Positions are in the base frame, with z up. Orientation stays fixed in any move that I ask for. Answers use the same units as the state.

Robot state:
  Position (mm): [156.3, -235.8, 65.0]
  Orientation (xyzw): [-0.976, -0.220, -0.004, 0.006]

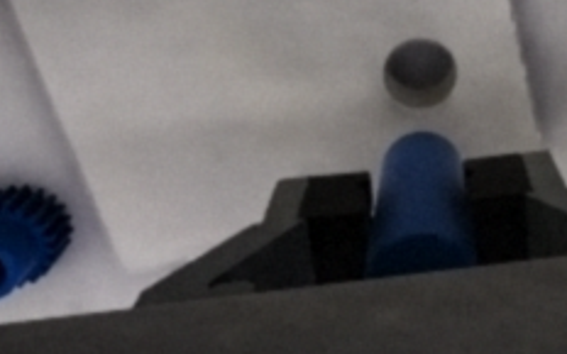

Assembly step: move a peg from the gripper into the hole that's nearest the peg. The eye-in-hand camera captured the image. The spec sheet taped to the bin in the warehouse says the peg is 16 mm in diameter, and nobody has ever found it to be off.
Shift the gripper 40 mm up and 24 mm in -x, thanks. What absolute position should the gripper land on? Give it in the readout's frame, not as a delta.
[132.3, -235.8, 105.0]
